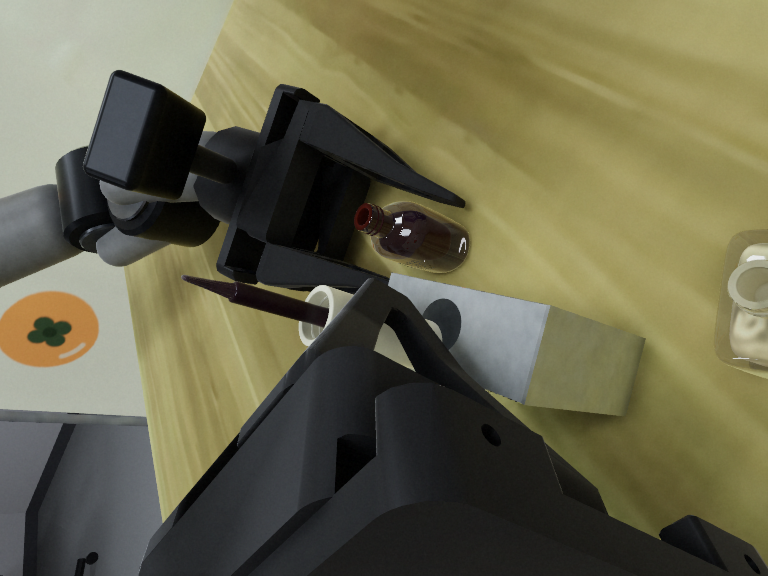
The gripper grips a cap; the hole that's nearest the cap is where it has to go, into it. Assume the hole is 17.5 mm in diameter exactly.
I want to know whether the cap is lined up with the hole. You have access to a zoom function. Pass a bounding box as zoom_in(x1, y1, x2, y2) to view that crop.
zoom_in(260, 200, 510, 450)
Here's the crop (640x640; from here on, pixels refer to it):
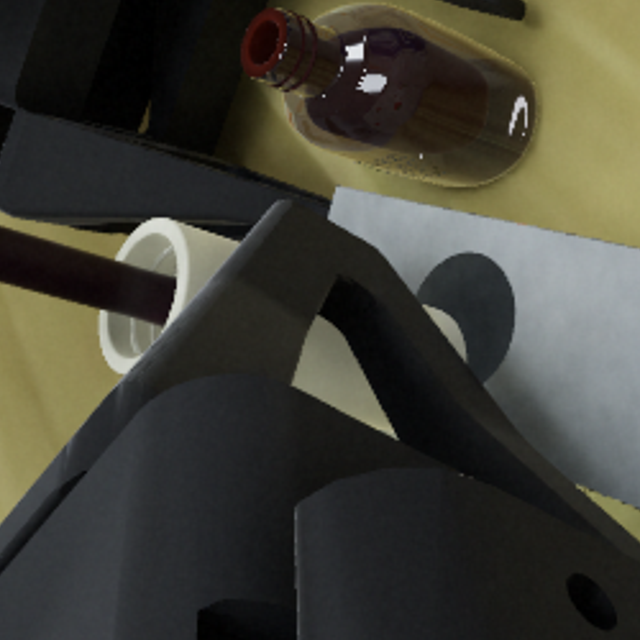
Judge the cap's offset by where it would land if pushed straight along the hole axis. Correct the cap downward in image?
No
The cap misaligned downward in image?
Yes
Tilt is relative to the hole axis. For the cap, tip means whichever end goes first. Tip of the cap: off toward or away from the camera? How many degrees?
Toward, 4°
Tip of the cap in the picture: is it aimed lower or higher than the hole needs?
lower
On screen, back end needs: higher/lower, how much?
Lower, 3°
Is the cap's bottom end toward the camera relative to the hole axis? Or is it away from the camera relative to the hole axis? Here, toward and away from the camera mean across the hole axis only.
away
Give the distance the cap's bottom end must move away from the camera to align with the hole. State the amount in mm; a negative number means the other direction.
-3
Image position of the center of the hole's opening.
[459, 322]
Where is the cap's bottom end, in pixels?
[421, 372]
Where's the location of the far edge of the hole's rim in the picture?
[410, 312]
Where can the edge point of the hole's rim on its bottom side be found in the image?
[444, 393]
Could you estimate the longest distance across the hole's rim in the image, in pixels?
144 px
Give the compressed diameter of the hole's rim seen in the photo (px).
104 px
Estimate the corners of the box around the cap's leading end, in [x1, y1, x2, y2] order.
[378, 309, 468, 436]
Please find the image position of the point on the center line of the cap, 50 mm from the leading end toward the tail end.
[62, 273]
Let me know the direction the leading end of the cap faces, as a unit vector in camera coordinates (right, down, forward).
[0.77, 0.26, 0.58]
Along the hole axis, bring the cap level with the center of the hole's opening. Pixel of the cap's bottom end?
[430, 373]
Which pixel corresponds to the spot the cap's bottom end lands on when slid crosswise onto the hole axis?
[451, 320]
